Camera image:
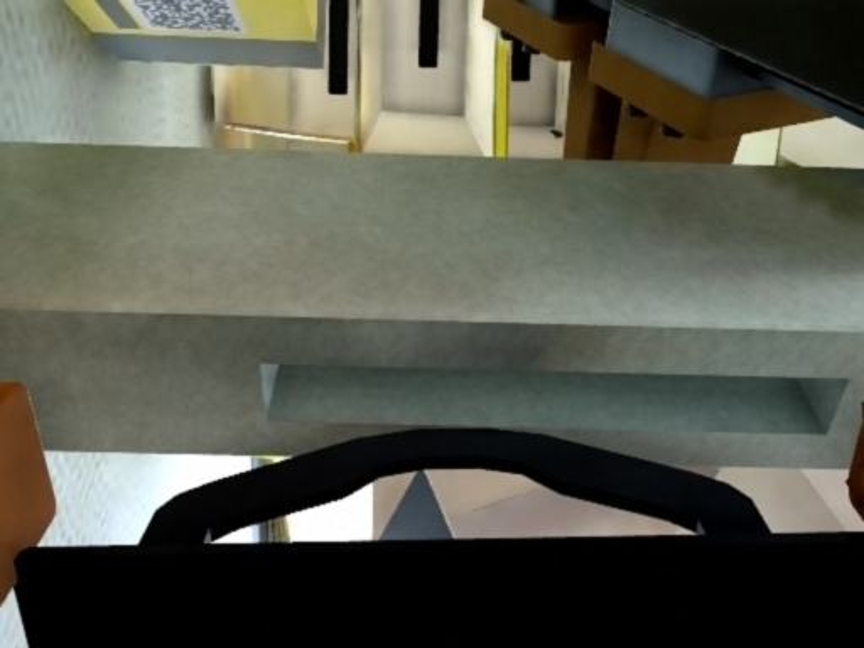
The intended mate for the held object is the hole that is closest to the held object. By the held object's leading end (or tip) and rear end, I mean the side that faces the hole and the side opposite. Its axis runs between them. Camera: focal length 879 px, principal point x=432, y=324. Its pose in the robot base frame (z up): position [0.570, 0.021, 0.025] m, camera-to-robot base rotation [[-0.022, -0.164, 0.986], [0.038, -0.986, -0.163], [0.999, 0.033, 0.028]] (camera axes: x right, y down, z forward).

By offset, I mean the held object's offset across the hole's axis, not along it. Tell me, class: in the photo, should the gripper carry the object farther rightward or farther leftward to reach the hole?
It should carry it farther rightward.

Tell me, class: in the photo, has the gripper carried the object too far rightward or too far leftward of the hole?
It has carried it too far leftward.

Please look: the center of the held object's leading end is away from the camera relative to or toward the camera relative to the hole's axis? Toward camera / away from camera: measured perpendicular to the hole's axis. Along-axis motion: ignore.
away

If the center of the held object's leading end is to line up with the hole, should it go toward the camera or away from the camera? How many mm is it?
toward, 2 mm

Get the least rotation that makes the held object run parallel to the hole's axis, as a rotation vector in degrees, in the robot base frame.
[0, 1, 13]

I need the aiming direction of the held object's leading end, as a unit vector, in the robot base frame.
[0.97, 0.22, 0.02]
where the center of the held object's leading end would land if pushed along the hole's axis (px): x=449, y=426

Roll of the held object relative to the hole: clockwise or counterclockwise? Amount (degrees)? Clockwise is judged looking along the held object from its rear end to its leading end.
counterclockwise, 3 degrees

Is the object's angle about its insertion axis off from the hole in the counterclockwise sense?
Yes.
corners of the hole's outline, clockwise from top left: x=260, y=363, x=849, y=378, x=826, y=434, x=265, y=421

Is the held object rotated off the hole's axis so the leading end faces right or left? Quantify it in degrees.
left, 1 degree

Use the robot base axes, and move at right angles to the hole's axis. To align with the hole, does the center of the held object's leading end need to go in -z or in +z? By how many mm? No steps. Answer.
+z, 10 mm
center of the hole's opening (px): x=552, y=400

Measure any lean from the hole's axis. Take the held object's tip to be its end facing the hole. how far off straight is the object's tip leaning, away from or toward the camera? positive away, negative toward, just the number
+13°

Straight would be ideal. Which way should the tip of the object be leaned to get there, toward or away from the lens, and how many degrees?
Toward the lens, 13°
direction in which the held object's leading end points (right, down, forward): [0.00, -0.38, 0.92]
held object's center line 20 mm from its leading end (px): x=454, y=564
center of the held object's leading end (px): x=450, y=434

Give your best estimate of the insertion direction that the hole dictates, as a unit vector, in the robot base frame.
[0.90, 0.45, 0.00]
